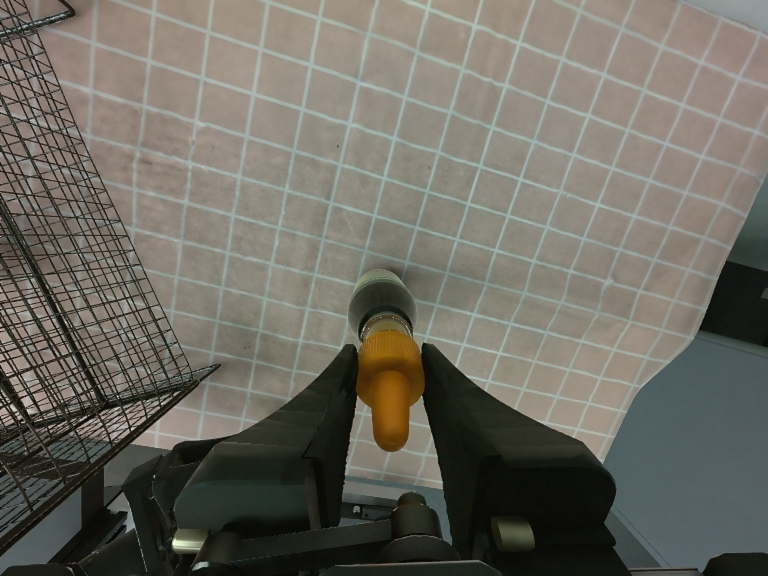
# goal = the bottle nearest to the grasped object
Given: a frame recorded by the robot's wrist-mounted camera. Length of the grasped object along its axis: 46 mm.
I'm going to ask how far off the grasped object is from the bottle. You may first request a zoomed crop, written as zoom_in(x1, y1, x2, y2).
zoom_in(310, 280, 490, 460)
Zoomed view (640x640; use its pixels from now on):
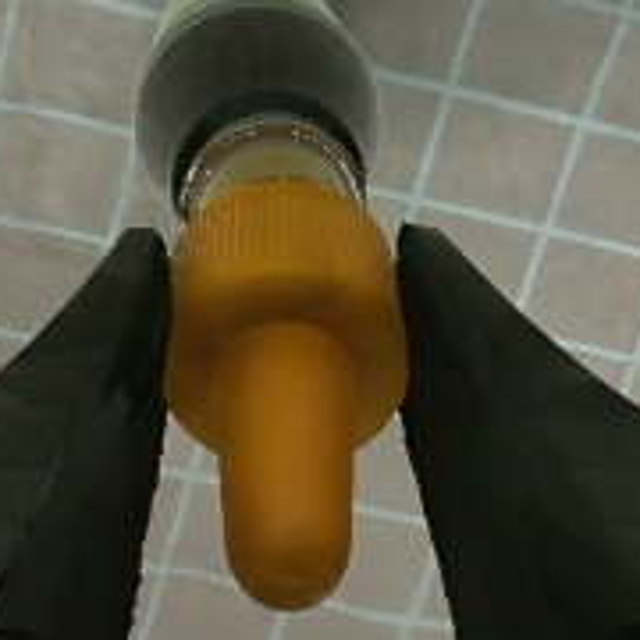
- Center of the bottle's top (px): (280, 259)
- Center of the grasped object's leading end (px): (281, 276)
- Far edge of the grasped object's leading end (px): (297, 367)
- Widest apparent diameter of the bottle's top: 176 px
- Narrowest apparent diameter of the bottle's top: 161 px
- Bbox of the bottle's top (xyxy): [193, 176, 367, 339]
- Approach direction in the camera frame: [-0.05, -0.18, 0.98]
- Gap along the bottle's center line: 5 mm
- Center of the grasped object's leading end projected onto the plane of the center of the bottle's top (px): (279, 261)
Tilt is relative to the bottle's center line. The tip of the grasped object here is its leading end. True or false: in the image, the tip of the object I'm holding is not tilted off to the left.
True
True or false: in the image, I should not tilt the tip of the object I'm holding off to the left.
False
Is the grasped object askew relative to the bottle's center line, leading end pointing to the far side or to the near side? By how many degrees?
Near side, 8.2°
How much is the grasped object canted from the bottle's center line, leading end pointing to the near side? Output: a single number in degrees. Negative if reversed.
8.2
